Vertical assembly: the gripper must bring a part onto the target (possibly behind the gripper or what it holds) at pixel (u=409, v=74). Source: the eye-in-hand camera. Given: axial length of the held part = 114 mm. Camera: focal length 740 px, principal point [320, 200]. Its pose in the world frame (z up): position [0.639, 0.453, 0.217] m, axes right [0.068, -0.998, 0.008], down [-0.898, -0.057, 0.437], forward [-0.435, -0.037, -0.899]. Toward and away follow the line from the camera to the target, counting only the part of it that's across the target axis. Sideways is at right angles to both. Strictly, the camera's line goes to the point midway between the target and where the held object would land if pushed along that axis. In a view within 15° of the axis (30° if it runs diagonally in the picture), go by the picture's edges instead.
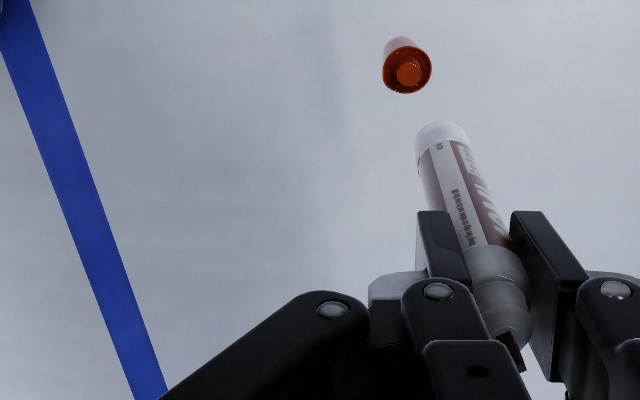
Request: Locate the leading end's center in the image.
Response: [440, 146]
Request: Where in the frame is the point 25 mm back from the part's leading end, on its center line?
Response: [451, 177]
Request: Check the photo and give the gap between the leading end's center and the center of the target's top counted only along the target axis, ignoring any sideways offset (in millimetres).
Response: 43
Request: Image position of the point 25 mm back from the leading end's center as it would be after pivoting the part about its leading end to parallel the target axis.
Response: [453, 178]
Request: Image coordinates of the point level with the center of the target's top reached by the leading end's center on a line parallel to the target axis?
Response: [422, 103]
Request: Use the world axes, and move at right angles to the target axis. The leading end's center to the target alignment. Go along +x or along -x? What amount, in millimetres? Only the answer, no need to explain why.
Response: 11 mm +x
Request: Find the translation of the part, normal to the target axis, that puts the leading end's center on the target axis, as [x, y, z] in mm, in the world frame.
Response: [10.8, 6.4, 0.0]
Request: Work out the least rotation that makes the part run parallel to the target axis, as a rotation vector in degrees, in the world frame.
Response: [2, -1, 0]
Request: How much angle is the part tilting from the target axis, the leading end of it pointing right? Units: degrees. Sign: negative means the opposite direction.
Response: 1
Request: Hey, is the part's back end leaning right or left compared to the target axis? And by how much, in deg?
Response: 1 deg left
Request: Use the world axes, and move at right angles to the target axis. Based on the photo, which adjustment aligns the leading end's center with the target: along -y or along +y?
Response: +y
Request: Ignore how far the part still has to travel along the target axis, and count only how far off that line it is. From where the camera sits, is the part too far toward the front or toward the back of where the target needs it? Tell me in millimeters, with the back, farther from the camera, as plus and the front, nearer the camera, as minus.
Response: +12 mm
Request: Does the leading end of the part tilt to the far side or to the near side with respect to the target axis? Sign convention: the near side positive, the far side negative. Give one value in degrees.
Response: -1
